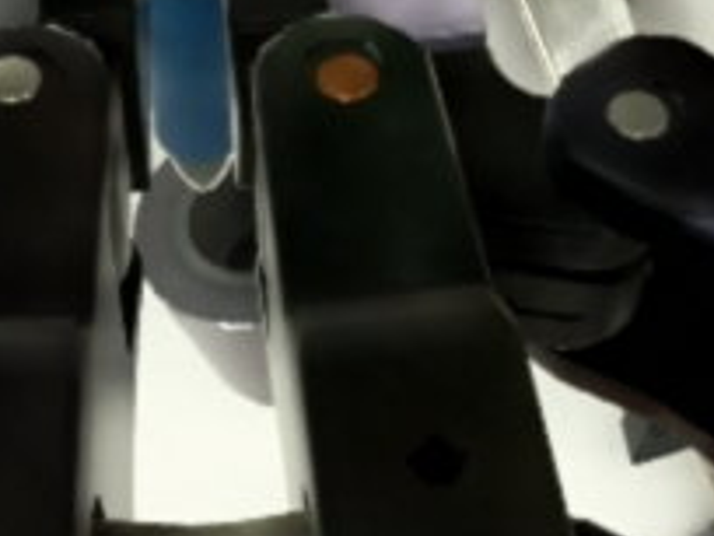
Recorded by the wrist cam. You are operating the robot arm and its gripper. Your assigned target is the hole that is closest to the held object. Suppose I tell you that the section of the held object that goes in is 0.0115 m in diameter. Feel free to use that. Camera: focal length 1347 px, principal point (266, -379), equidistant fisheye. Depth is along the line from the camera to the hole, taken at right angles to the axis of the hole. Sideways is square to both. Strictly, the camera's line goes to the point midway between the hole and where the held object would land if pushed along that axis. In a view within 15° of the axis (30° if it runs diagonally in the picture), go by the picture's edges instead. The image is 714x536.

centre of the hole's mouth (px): (249, 215)
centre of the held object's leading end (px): (203, 177)
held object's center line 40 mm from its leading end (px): (193, 19)
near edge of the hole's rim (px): (277, 263)
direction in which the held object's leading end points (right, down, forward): [-0.01, 0.76, 0.66]
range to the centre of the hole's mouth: 18.7 cm
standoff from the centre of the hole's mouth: 8.1 mm
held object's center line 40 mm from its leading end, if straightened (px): (107, 2)
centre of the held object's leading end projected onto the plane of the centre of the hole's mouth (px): (219, 205)
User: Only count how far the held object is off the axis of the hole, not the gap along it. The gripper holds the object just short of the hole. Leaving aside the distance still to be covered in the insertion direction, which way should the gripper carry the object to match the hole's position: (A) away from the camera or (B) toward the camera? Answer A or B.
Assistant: B
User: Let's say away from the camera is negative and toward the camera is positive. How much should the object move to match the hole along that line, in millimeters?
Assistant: +3.7 mm
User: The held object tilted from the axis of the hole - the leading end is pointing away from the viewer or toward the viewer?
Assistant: away
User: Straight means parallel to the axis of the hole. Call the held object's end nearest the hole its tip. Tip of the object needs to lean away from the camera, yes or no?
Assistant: No
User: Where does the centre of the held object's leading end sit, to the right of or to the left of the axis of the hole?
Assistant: left
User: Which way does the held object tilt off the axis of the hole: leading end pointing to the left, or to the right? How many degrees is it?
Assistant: left, 10.6°
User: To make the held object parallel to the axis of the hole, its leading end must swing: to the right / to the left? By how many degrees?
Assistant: right, 10.6°
